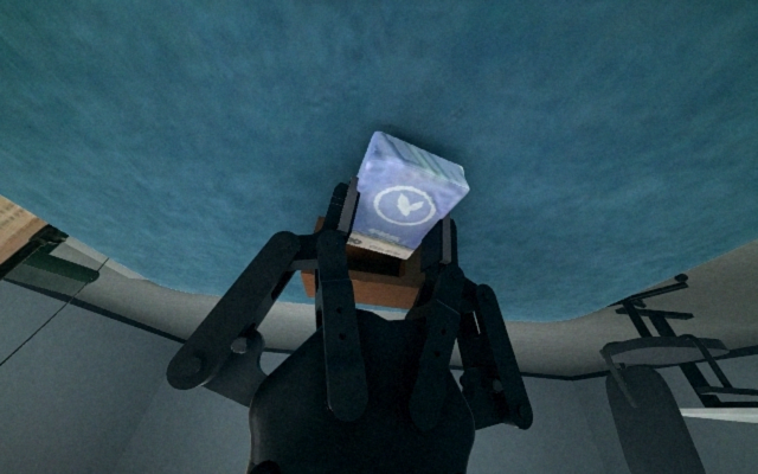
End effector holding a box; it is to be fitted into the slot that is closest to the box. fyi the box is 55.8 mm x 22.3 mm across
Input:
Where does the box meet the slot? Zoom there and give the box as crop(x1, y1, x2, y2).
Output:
crop(270, 110, 460, 300)
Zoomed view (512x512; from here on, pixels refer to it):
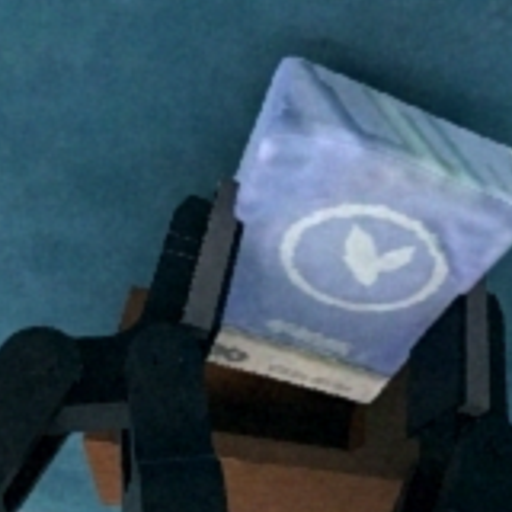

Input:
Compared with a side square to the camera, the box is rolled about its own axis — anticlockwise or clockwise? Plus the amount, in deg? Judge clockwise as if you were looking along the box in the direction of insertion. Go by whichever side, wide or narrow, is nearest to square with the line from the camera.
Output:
19° anticlockwise

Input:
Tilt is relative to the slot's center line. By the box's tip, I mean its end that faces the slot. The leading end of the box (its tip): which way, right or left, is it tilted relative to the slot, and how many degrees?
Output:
Left, 12°

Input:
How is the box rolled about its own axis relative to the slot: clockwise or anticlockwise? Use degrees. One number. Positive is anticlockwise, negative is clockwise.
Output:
-1

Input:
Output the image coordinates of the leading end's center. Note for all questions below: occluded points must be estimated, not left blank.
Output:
(280, 350)

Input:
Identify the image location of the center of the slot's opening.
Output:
(271, 401)

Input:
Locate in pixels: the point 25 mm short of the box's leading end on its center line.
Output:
(313, 296)

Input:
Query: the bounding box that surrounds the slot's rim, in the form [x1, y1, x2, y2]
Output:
[175, 355, 366, 450]

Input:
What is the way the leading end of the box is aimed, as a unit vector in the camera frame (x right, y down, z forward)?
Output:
[-0.34, 0.54, 0.77]

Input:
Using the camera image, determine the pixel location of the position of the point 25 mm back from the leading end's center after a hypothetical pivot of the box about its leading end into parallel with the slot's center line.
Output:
(292, 291)

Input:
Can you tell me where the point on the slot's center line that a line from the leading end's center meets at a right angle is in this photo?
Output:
(280, 351)
